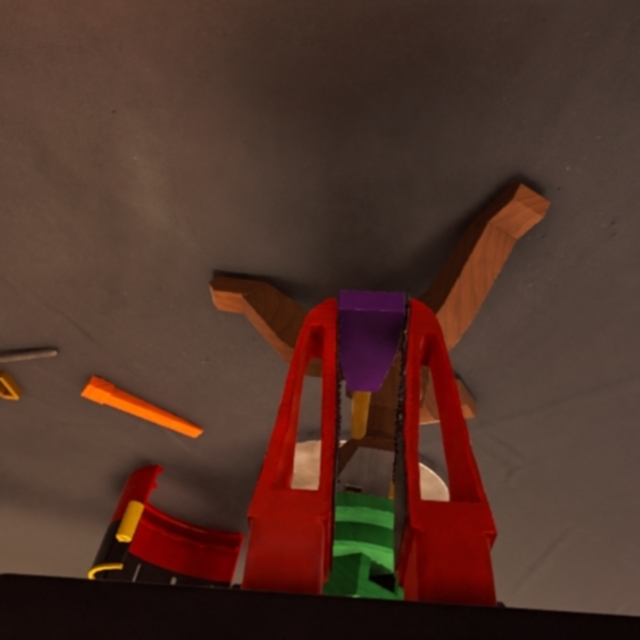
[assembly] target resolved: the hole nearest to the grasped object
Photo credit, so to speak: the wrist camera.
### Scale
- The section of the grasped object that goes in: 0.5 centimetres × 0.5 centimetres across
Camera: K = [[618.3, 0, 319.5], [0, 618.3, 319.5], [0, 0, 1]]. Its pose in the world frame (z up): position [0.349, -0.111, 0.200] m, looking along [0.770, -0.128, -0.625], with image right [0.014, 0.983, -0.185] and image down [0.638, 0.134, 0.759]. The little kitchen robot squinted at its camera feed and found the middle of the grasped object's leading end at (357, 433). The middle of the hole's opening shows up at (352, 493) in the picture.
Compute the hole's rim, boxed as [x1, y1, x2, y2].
[343, 485, 361, 502]
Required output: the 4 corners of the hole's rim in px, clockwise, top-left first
(346, 485), (361, 487), (359, 502), (343, 500)
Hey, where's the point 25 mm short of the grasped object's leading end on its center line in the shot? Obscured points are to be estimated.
(361, 397)
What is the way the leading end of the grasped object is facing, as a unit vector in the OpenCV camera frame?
[0.00, 0.58, 0.81]
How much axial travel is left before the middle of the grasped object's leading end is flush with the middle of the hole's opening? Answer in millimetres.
31 mm
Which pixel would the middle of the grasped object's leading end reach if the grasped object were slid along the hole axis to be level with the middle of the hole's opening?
(354, 473)
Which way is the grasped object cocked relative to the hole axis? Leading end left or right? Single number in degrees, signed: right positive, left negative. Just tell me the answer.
-1
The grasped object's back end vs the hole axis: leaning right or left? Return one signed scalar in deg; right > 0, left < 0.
1
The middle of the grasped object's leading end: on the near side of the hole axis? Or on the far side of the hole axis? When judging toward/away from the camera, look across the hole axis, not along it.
far side
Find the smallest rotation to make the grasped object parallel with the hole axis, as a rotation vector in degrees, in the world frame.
[0, -4, 1]
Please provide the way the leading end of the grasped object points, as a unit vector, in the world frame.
[1.00, -0.02, -0.06]
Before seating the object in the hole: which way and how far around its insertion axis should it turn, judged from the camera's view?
clockwise 7°
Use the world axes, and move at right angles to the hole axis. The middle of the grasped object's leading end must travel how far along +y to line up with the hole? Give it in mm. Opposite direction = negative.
1
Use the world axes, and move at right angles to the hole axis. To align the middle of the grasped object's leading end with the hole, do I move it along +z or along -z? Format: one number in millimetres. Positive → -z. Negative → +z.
-8
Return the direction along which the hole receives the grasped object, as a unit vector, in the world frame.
[1.00, 0.00, 0.00]
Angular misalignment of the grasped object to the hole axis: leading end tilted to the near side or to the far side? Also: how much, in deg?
4 degrees to the far side
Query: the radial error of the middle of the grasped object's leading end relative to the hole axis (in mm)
8
